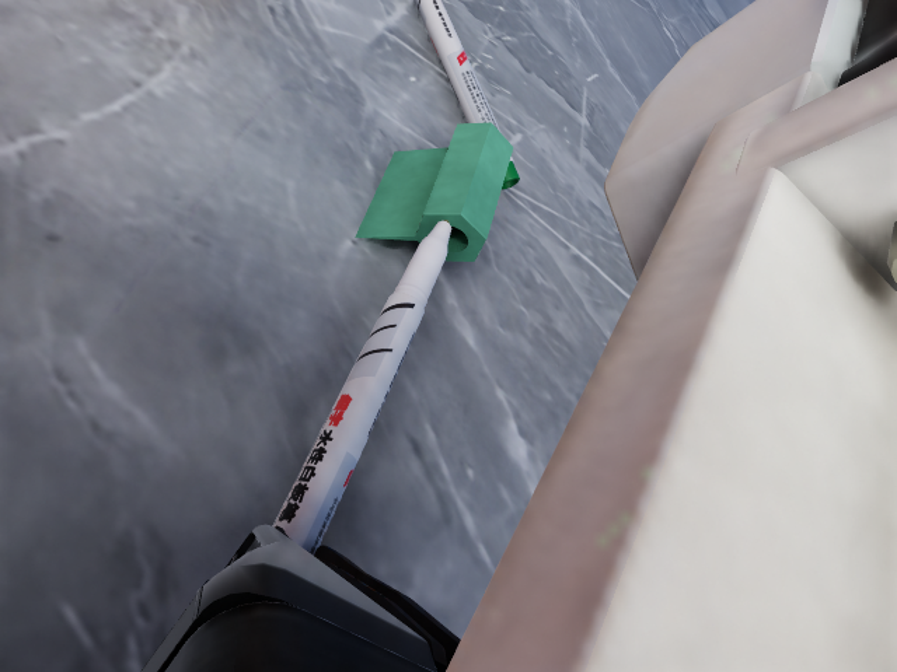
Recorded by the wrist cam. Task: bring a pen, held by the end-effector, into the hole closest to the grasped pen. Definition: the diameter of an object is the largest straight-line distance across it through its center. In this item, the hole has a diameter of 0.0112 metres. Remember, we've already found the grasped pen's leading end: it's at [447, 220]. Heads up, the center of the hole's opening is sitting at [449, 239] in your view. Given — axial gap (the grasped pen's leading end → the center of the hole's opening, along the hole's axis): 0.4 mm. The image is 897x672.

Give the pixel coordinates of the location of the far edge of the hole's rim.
[445, 250]

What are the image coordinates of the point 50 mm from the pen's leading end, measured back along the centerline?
[380, 360]

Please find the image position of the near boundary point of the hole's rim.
[454, 226]

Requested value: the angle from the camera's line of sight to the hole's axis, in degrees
49°

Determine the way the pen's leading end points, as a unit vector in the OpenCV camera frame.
[0.32, -0.77, 0.55]

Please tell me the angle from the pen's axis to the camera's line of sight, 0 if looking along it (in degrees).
47°

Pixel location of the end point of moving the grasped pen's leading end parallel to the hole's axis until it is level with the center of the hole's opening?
[447, 219]

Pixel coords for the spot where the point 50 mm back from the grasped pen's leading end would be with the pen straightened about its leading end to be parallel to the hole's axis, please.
[396, 367]

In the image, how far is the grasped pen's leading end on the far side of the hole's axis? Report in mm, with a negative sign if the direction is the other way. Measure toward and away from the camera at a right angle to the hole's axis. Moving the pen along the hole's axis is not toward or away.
-7.4

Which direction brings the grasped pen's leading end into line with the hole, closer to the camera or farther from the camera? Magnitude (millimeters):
farther, 7.4 mm

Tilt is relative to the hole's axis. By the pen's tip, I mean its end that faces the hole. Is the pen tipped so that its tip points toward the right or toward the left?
Its tip points toward the right.

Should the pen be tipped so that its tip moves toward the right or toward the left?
Its tip should move toward the left.
